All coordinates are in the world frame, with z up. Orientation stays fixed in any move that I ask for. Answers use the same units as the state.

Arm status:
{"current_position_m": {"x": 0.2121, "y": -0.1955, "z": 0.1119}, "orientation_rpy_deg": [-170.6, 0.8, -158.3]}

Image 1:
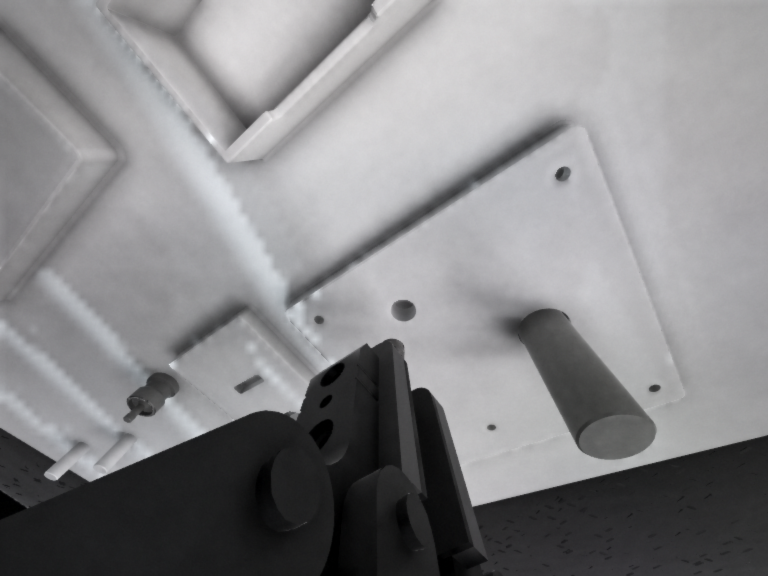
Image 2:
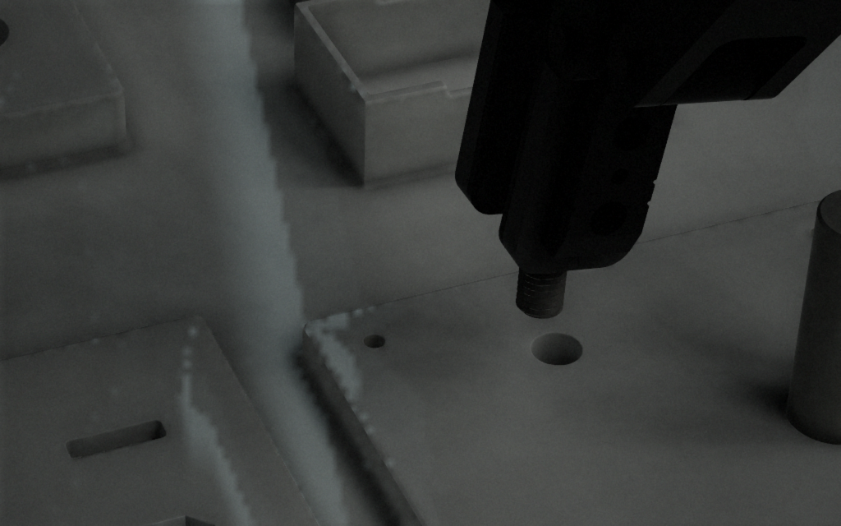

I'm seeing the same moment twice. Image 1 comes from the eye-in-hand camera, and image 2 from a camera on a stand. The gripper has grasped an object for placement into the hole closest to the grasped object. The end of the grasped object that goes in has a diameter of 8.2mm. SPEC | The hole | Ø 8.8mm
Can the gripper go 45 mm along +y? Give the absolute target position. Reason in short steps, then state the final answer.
Now at {"x": 0.2121, "y": -0.1955, "z": 0.1119}
Move by {"x": 0.0000, "y": 0.0450, "z": 0.0000}
x: 0.2121 + 0.0000 = 0.2121
y: -0.1955 + 0.0450 = -0.1505
z: 0.1119 + 0.0000 = 0.1119
=> {"x": 0.2121, "y": -0.1505, "z": 0.1119}
